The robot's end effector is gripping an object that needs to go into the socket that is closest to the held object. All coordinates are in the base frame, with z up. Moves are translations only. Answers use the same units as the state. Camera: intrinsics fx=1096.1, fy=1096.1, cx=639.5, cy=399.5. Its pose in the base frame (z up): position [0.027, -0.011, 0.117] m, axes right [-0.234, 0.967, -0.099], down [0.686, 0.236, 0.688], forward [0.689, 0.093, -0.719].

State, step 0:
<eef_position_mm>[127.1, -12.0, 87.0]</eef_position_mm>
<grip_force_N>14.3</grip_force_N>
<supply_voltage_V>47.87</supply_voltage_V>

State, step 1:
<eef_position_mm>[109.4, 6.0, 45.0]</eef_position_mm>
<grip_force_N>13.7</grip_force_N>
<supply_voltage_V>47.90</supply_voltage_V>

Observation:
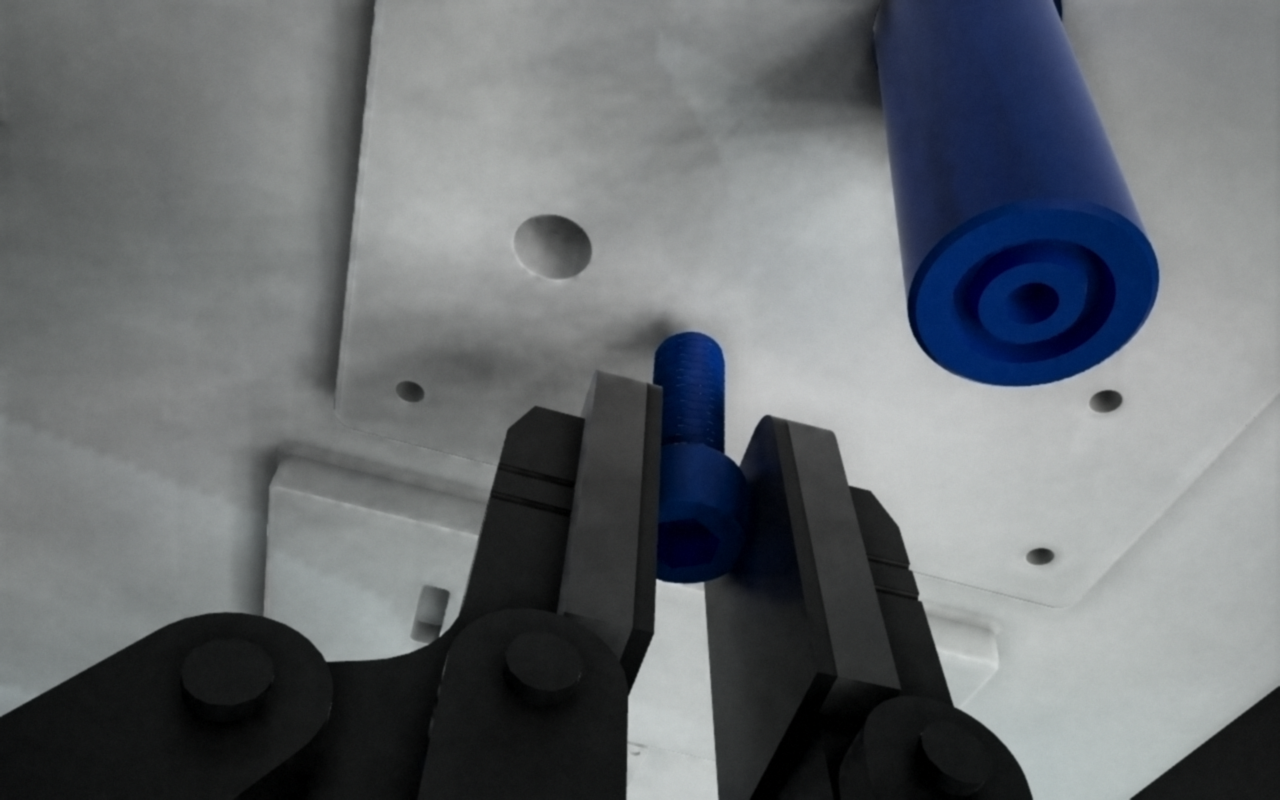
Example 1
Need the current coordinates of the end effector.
[109.4, 6.0, 45.0]
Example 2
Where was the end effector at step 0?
[127.1, -12.0, 87.0]
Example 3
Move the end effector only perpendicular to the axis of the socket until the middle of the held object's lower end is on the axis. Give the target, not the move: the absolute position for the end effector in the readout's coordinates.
[103.1, -12.5, 45.0]
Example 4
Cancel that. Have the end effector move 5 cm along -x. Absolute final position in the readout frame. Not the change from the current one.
[59.4, 6.0, 45.0]
